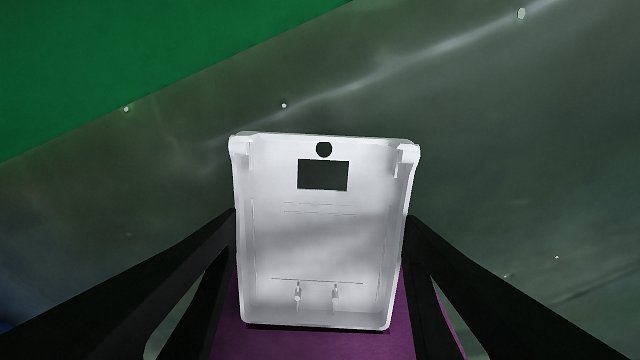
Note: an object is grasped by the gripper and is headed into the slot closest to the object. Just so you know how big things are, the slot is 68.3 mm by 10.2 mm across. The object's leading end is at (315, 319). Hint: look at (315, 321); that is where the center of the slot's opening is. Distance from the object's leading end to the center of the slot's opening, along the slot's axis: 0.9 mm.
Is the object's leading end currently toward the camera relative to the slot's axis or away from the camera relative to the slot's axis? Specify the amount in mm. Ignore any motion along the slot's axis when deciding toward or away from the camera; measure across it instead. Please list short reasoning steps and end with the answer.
Leading end at (315, 319), slot at (315, 321)
Gap along the axis ≈ 0.9 mm
Pushed straight in, it lands at (315, 320)
Its miss has a component of 1.5 px away from the camera
Scale that way ≈ 1.86 px/mm
Offset = 1.5 / 1.86 = 0.8 mm
Final answer: 0.8 mm away

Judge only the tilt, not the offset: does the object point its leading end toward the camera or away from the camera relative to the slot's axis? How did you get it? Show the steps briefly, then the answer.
If it were straight, the object would be seen about 39° from end-on
It's seen about 43° from end-on
Its tail end leans 43 - 39 = 4° away from the camera, so its leading end points toward the camera
Final answer: Toward
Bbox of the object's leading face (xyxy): [242, 307, 387, 331]
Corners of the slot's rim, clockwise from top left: (245, 309), (385, 315), (390, 334), (240, 328)
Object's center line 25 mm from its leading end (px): (317, 276)
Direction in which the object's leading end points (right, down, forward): [-0.04, 0.93, 0.37]
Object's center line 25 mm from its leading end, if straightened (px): (317, 278)
